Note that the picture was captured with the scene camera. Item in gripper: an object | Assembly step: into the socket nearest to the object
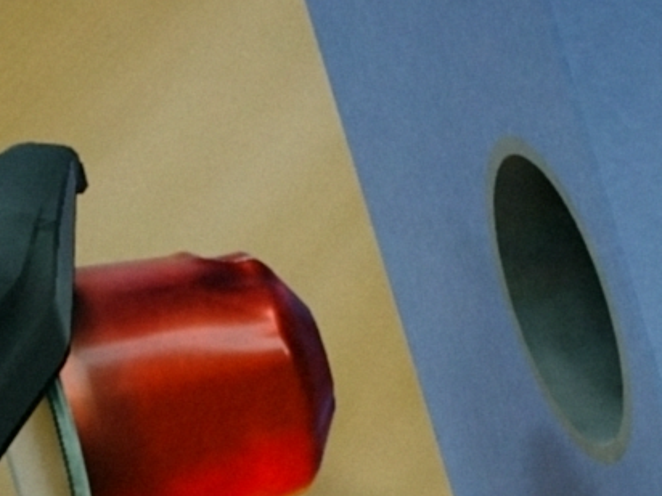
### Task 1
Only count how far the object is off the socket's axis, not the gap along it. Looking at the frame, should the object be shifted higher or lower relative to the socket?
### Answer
Lower
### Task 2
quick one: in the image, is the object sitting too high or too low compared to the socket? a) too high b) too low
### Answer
a
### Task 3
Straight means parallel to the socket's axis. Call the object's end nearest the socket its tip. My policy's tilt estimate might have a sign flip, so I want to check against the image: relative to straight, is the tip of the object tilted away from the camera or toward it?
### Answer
The tip is tilted toward the camera.
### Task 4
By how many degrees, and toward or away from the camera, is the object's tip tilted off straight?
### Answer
5 degrees, toward the camera.
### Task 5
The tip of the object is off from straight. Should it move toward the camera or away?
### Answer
away
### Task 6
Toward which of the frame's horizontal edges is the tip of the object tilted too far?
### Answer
Toward the bottom edge
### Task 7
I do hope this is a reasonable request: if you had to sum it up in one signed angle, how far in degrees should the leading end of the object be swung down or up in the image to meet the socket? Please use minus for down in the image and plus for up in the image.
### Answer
+4°
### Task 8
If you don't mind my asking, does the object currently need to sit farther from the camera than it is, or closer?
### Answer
closer
